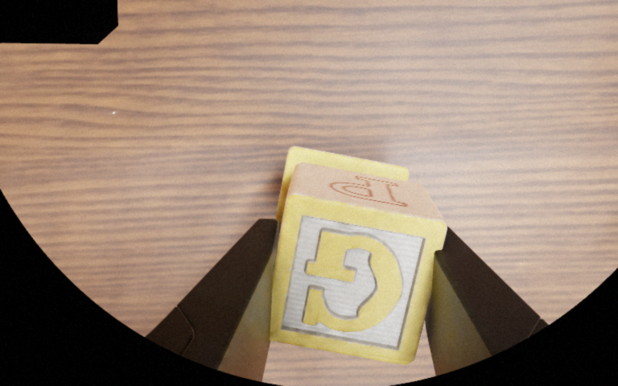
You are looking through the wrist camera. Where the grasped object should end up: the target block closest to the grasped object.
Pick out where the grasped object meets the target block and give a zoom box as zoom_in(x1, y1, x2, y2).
zoom_in(190, 66, 510, 386)
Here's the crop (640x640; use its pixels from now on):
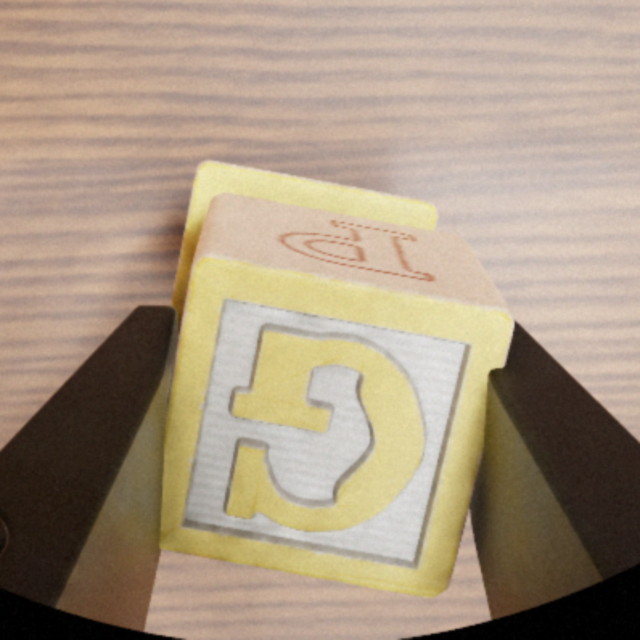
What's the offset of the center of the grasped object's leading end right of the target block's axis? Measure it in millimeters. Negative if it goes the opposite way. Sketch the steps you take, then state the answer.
Leading end at (315, 335), target block at (296, 302)
Gap along the axis ≈ 5.0 mm
Pushed straight on, it lands at (314, 331)
Its miss has a component of 17.5 px right
Scale that way ≈ 8.28 px/mm
Offset = 17.5 / 8.28 = 2.1 mm
So: 2.1
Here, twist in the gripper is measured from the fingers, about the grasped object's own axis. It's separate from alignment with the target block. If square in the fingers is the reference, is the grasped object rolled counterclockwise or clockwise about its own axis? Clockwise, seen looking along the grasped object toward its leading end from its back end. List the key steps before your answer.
Across its leading end, its midline runs from (189, 312) to (441, 358)
Square in the fingers, that would run from (187, 332) to (444, 339)
So it's rolled about 9° clockwise
So: clockwise
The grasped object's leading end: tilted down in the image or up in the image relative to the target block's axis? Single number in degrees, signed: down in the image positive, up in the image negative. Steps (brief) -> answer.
Leading end at (315, 335)
20 mm back along its center line: (321, 396)
If it were straight, that would be at (324, 355)
The difference has a component of 41.1 px down in the image
At about 9.88 px/mm, that's 41.1 / 9.88 = 4.2 mm
Its back end leans asin(4.2 / 20) = 12° that way, so its leading end points up in the image
So: -12
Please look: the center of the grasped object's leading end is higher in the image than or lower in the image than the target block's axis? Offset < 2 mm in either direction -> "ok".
lower
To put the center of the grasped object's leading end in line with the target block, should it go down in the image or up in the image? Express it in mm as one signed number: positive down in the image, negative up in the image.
-3.6
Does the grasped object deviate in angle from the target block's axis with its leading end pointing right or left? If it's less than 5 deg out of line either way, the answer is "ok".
ok
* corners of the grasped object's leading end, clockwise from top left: (212, 188), (470, 236), (413, 475), (168, 429)
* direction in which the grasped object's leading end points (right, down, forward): [0.03, -0.24, 0.97]
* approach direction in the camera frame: [0.02, -0.03, 1.00]
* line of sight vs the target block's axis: 4 deg
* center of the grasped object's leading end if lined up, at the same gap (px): (297, 305)
